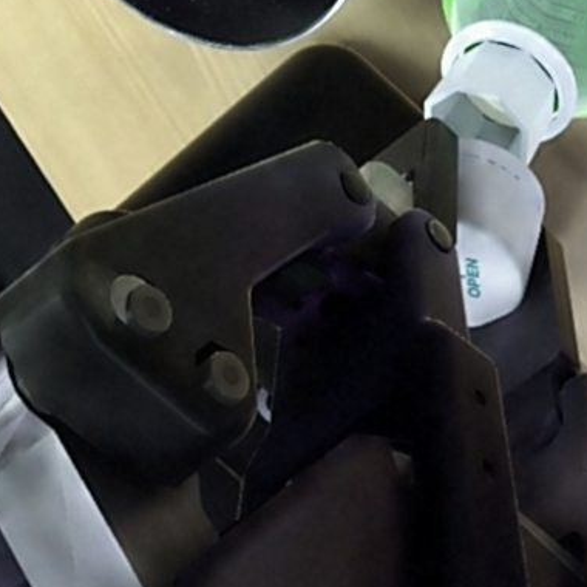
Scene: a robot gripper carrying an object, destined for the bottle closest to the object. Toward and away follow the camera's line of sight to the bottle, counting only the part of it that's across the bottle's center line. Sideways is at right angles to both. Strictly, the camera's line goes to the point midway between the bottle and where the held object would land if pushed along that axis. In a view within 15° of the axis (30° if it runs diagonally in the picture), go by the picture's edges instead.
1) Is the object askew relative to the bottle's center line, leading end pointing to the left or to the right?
Left

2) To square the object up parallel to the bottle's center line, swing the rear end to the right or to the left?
Left

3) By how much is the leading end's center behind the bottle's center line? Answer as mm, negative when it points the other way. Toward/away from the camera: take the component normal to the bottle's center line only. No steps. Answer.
6

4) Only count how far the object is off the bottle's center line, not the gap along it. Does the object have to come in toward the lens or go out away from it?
in
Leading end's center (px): (472, 192)
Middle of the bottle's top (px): (475, 134)
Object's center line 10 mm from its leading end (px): (460, 230)
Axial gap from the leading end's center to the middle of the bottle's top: 8 mm
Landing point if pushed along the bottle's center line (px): (488, 166)
